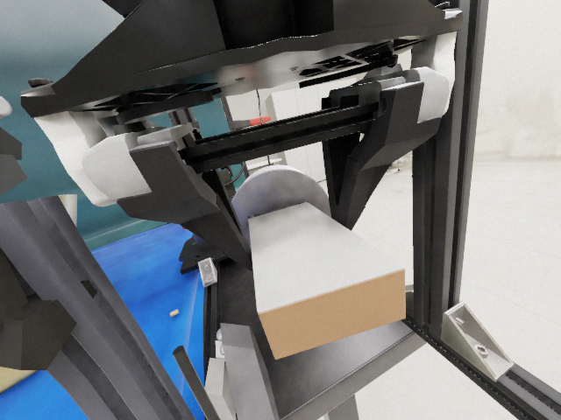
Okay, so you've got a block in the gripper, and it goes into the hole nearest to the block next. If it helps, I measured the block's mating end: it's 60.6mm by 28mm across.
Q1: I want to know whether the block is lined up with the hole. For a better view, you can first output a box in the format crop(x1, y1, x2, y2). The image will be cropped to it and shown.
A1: crop(180, 160, 380, 360)
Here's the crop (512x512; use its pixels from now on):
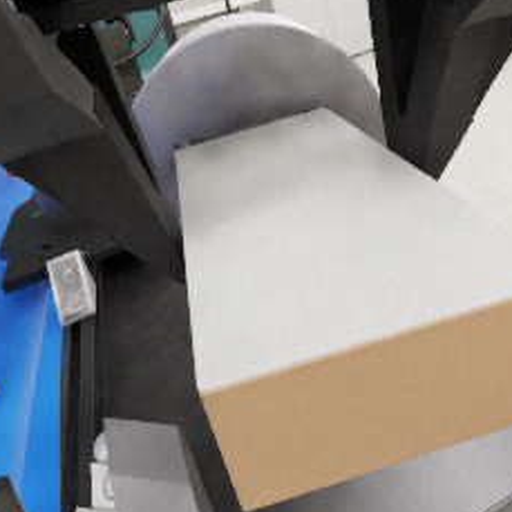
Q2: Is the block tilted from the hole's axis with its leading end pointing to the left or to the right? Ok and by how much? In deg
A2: Left, 7°
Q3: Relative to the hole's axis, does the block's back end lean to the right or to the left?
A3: Right
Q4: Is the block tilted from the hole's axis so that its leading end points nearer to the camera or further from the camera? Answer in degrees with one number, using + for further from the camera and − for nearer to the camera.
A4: 1
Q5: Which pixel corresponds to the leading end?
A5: (259, 161)
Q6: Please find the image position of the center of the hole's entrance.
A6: (259, 159)
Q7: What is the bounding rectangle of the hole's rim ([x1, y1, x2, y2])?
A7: [172, 105, 341, 211]
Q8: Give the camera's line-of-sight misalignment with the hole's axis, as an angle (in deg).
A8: 23°
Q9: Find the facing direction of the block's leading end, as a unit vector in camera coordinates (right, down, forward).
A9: [-0.19, -0.28, 0.94]
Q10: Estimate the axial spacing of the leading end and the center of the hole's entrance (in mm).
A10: 6 mm
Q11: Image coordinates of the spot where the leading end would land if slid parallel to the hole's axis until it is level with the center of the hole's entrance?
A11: (258, 155)
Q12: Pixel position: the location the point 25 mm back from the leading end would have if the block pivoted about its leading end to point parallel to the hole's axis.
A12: (264, 190)
